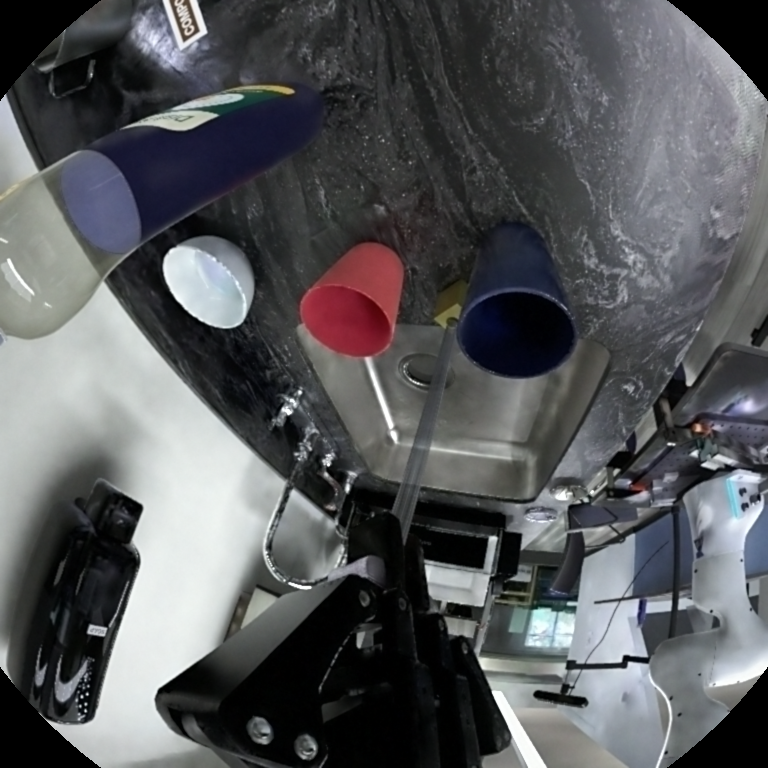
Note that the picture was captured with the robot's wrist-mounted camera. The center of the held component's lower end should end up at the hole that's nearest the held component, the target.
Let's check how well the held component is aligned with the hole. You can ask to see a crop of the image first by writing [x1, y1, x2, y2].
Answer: [410, 290, 510, 390]
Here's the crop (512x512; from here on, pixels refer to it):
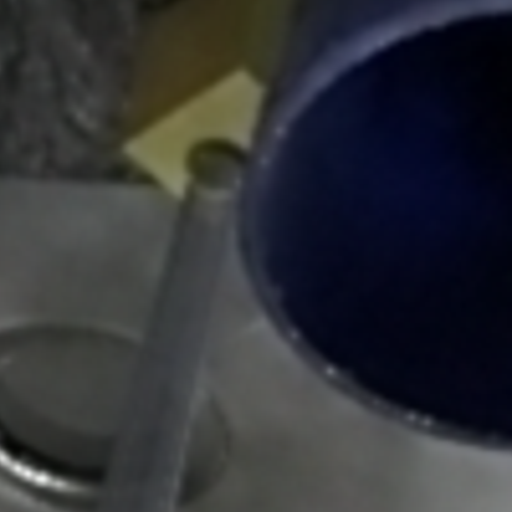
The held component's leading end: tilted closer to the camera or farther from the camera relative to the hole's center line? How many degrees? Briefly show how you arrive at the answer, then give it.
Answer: If it were straight, the held component would be seen about 42° from end-on
It's seen about 26° from end-on
Its tail end leans 42 - 26 = 16° closer to the camera, so its leading end points farther from the camera
So: farther, 16°
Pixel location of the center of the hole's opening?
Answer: (218, 165)
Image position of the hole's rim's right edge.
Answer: (253, 172)
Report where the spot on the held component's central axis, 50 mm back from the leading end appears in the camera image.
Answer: (182, 320)
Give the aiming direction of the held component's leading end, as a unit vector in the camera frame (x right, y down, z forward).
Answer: [0.27, -0.58, 0.77]
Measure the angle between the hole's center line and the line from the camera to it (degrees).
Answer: 42°
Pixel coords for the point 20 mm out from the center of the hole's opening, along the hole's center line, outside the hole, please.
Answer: (203, 244)
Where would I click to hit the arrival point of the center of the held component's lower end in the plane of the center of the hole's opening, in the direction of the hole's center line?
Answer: (216, 171)
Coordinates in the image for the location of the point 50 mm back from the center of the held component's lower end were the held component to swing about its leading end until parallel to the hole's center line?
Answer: (172, 393)
